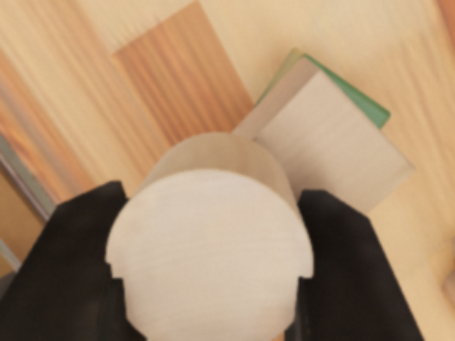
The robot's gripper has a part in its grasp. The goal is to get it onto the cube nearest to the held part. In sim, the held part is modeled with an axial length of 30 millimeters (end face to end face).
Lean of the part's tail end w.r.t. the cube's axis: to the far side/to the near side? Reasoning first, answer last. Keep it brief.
If it were straight, the part would be seen about 22° from end-on
It's seen about 17° from end-on
Its tail end leans 22 - 17 = 5° to the near side, so its leading end points to the far side
=> near side

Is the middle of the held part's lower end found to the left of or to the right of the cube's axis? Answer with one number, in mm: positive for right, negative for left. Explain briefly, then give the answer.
Leading end at (218, 205), cube at (318, 171)
Gap along the axis ≈ 11.8 mm
Pushed straight on, it lands at (220, 184)
Its miss has a component of 98.4 px left
Scale that way ≈ 4.74 px/mm
Offset = 98.4 / 4.74 = 20.8 mm
=> -20.8

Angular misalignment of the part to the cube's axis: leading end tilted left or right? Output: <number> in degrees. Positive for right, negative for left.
-1
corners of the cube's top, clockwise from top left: (320, 67), (419, 169), (316, 259), (219, 173)
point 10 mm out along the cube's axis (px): (325, 187)
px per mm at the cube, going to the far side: 4.5
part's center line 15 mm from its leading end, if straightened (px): (214, 239)
